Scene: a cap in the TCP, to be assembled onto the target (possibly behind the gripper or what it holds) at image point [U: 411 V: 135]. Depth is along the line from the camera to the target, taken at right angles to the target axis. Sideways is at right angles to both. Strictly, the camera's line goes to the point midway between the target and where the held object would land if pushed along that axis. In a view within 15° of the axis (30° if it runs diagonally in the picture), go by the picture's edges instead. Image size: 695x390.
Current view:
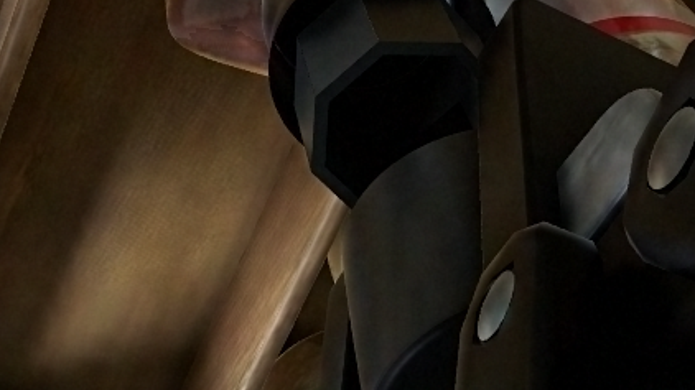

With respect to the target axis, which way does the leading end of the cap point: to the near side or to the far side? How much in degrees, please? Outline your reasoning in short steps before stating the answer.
If it were straight, the cap would be seen about 33° from end-on
It's seen about 45° from end-on
Its tail end leans 45 - 33 = 12° to the far side, so its leading end points to the near side
Answer: 12° to the near side
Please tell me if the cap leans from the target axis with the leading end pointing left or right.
right
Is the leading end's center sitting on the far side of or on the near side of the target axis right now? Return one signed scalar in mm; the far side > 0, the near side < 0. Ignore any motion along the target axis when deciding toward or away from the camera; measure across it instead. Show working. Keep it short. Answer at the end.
Leading end at (483, 238), target at (411, 135)
Gap along the axis ≈ 19.6 mm
Pushed straight on, it lands at (441, 141)
Its miss has a component of 16.7 px to the far side
Scale that way ≈ 8.67 px/mm
Offset = 16.7 / 8.67 = 1.9 mm
Answer: 1.9
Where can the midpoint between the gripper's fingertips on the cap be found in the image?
(512, 192)
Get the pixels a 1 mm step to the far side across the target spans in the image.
8.7
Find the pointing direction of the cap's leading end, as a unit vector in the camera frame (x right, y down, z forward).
[-0.16, -0.69, 0.71]
